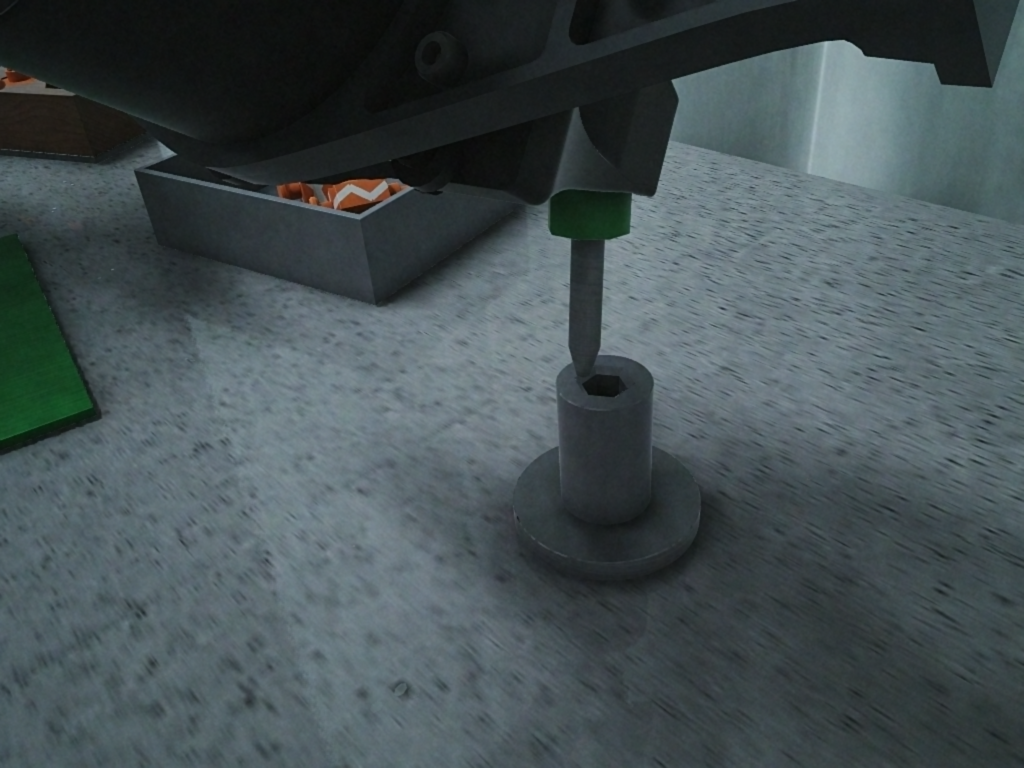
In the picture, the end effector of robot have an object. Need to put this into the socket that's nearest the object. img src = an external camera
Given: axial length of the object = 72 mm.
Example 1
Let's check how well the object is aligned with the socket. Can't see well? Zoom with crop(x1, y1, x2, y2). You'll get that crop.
crop(440, 180, 680, 420)
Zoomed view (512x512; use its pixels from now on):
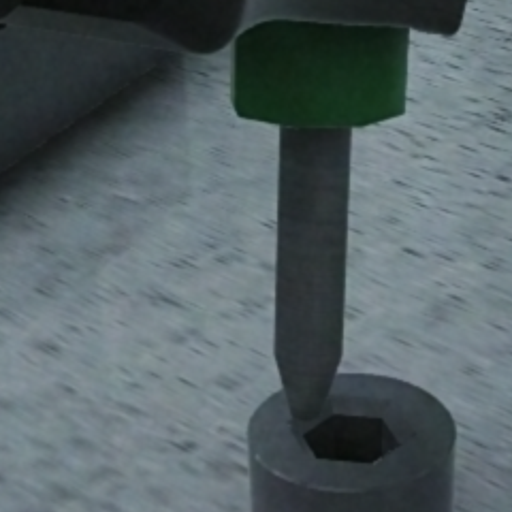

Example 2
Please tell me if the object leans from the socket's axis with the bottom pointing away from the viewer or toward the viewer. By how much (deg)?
12.1° toward

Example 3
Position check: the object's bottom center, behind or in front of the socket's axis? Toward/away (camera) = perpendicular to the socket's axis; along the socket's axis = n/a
in front

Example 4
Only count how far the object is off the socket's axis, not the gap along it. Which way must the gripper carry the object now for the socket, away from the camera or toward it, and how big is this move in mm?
Away from the camera, 2.8 mm.
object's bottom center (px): (305, 417)
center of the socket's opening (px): (350, 428)
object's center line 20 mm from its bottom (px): (312, 229)
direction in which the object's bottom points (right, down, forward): [0.00, 0.92, 0.39]
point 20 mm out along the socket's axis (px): (348, 261)
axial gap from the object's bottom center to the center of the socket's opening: 0.0035 m
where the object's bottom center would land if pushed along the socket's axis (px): (306, 444)
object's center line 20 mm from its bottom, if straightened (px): (301, 246)
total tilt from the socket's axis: 12.5°
